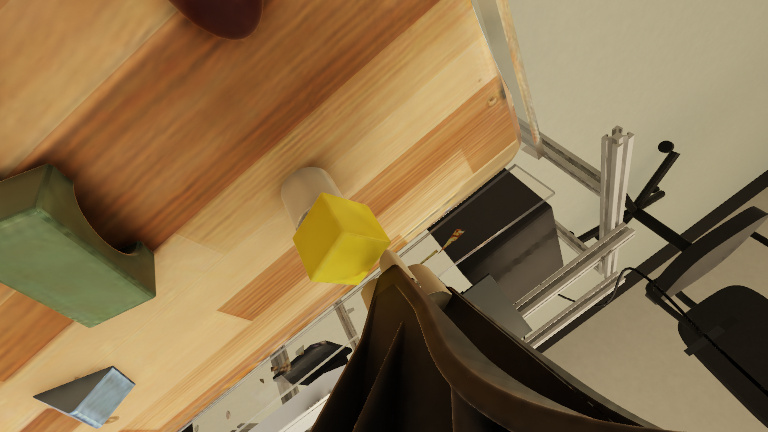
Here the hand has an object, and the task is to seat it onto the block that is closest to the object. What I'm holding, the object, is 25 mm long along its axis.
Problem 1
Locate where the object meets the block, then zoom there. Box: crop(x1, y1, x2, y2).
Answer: crop(310, 190, 520, 400)
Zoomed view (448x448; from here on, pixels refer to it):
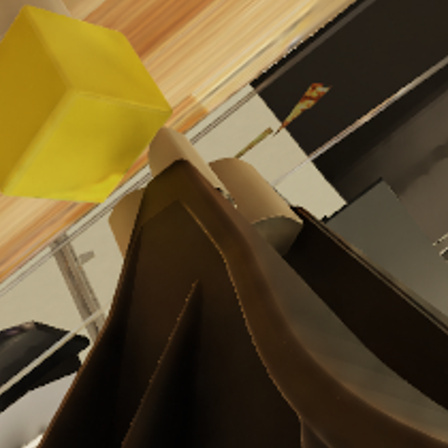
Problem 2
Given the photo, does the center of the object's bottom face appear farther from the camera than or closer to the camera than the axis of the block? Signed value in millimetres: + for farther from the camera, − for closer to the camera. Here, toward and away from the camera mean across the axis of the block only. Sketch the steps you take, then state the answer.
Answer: Leading end at [181, 193], block at [91, 154]
Gap along the axis ≈ 13.1 mm
Pushed straight on, it lands at [153, 149]
Its miss has a component of 27.6 px farther from the camera
Scale that way ≈ 2.66 px/mm
Offset = 27.6 / 2.66 = 10.4 mm
Answer: 10.4
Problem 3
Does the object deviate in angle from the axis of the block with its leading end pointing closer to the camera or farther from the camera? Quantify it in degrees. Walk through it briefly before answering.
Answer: If it were straight, the object would be seen about 60° from end-on
It's seen about 33° from end-on
Its rear end leans 60 - 33 = 27° closer to the camera, so its leading end points farther from the camera
Answer: 27° farther
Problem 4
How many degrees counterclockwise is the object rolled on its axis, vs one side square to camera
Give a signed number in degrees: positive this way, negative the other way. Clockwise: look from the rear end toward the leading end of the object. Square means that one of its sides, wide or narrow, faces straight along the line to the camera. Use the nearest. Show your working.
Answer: Across its leading end, its midline runs from [153, 241] to [209, 145]
Square to the camera, that would run from [133, 225] to [229, 162]
So it's rolled about 31° counterclockwise
Answer: 31
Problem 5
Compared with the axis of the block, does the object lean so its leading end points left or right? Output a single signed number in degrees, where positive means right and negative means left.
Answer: 1
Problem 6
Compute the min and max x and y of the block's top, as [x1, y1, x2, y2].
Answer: [0, 92, 177, 205]
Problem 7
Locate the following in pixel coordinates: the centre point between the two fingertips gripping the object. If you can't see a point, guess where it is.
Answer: [222, 192]
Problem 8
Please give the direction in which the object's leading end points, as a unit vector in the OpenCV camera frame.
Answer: [-0.27, -0.30, 0.92]
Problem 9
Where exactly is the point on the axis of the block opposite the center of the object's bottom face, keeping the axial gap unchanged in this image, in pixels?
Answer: [117, 201]
